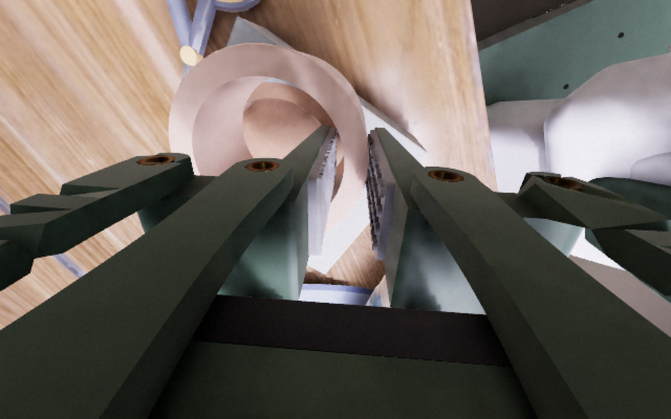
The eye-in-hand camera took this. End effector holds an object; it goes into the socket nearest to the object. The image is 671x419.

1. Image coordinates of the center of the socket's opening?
(276, 161)
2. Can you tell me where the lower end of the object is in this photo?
(295, 133)
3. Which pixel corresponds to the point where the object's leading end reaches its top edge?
(289, 51)
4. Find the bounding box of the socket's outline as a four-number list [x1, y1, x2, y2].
[218, 98, 335, 213]
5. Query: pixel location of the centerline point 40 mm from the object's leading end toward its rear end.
(275, 154)
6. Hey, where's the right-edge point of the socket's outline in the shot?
(335, 163)
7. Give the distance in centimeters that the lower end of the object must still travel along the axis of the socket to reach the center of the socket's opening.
2.33 cm
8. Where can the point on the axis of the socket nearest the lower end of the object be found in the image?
(266, 173)
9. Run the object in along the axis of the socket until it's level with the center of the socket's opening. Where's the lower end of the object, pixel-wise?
(302, 125)
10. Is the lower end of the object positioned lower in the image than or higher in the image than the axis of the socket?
higher
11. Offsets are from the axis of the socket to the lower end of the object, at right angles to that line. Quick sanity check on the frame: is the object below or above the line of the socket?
Above
